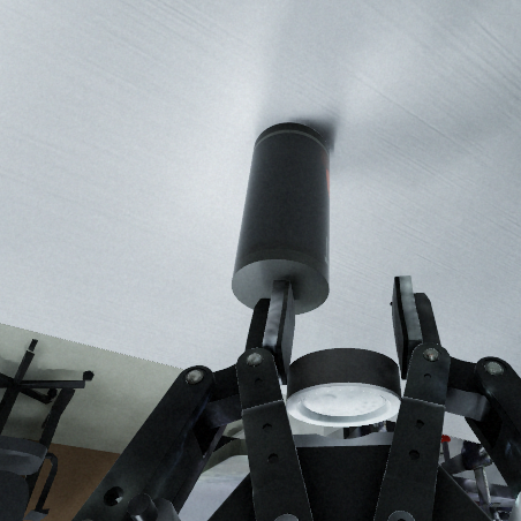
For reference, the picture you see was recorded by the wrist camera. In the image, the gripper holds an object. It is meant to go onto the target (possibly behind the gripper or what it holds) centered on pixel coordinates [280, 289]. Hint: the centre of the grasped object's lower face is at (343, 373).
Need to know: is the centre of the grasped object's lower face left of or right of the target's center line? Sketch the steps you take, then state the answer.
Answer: Leading end at (343, 373), target at (280, 289)
Gap along the axis ≈ 37.5 mm
Pushed straight on, it lands at (341, 289)
Its miss has a component of 61.1 px right
Scale that way ≈ 2.42 px/mm
Offset = 61.1 / 2.42 = 25.2 mm
=> Right
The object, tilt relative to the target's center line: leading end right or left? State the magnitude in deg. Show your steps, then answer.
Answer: Leading end at (343, 373)
10 mm back along its center line: (344, 400)
If it were straight, that would be at (344, 399)
The difference has a component of 0.1 px right
At about 2.84 px/mm, that's 0.1 / 2.84 = 0.0 mm
Its back end leans asin(0.0 / 10) = 0° that way
=> 0°
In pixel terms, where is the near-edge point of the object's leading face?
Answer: (348, 347)
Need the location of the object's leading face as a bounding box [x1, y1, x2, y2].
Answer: [288, 347, 399, 394]
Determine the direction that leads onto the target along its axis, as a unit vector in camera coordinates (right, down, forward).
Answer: [-0.01, -0.78, 0.62]
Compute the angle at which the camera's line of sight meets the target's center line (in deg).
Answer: 55°
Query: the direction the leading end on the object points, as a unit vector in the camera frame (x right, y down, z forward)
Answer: [-0.01, -0.80, 0.60]
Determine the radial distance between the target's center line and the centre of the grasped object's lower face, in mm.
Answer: 25.3 mm
